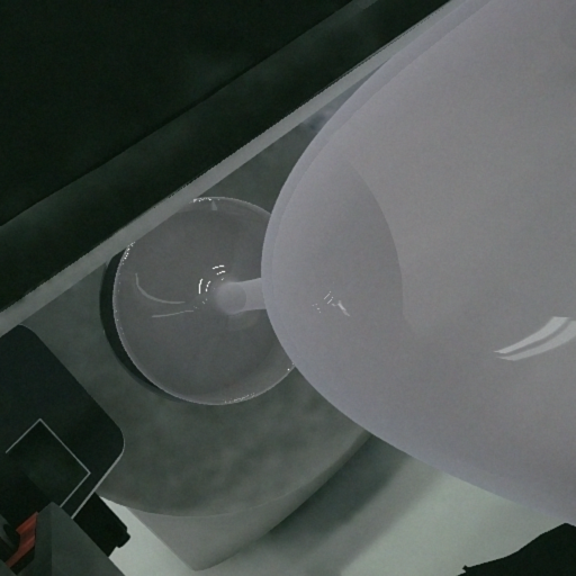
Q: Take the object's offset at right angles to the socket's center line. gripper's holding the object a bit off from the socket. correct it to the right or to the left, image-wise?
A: to the left
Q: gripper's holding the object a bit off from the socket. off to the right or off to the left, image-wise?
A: to the right
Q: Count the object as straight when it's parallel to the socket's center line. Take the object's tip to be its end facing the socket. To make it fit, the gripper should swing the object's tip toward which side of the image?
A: Right
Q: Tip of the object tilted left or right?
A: Left
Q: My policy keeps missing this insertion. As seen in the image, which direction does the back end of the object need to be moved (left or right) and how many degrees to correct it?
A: Left, 4 degrees
